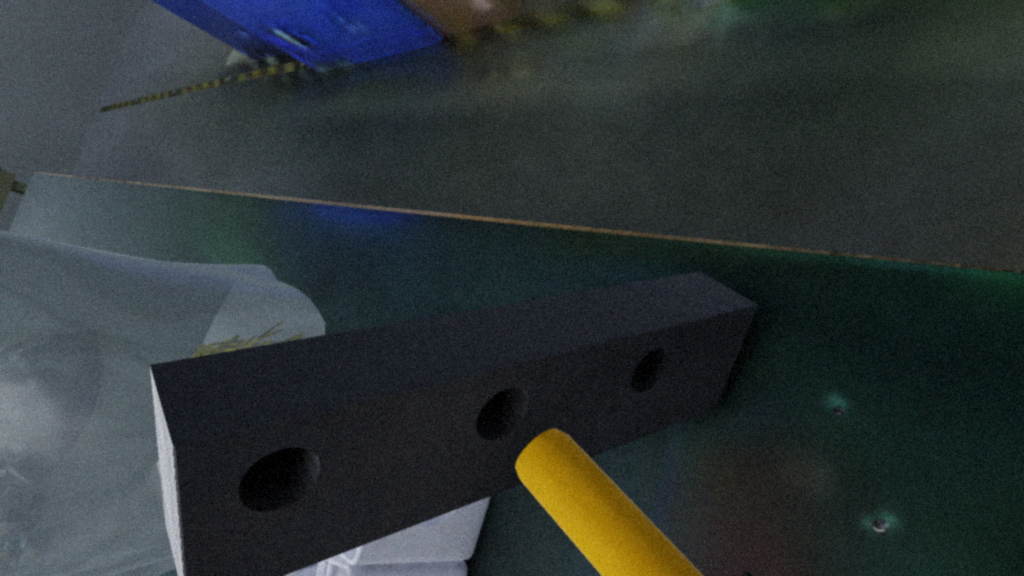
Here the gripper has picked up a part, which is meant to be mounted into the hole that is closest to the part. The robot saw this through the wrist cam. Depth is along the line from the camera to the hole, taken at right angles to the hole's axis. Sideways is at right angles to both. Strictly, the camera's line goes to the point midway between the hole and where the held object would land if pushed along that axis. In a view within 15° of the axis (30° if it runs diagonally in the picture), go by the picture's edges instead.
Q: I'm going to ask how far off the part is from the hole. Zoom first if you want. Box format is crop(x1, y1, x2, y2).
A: crop(440, 266, 750, 576)
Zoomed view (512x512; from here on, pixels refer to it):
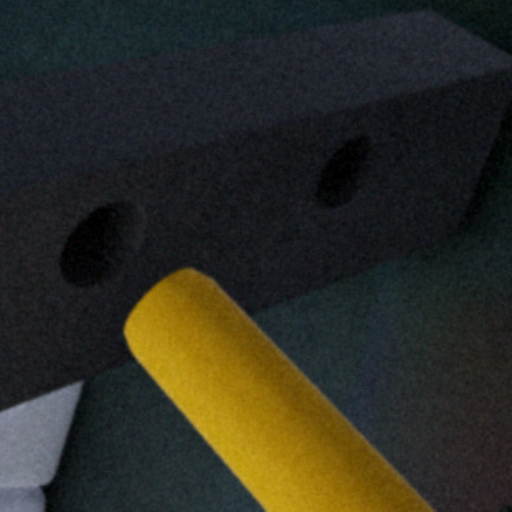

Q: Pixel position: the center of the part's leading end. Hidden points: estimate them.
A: (161, 303)

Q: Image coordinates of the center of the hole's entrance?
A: (104, 244)

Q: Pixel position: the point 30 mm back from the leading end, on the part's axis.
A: (295, 452)

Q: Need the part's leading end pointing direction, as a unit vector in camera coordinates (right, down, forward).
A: [-0.62, -0.57, 0.54]

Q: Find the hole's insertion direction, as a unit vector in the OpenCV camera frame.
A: [-0.56, -0.45, 0.69]

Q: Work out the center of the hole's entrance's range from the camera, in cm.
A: 17.9 cm

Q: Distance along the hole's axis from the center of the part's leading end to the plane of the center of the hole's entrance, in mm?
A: 17.8 mm

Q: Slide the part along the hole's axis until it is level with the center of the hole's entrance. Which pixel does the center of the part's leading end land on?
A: (99, 237)

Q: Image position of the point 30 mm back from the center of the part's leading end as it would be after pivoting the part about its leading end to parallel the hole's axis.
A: (288, 440)

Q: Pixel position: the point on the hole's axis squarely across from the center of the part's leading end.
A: (165, 310)

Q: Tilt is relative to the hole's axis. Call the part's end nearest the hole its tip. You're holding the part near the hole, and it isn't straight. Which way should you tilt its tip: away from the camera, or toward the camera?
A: away

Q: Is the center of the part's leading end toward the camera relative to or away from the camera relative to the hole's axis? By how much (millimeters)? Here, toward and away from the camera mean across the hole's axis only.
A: toward, 2.4 mm

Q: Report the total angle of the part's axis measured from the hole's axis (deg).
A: 12 degrees
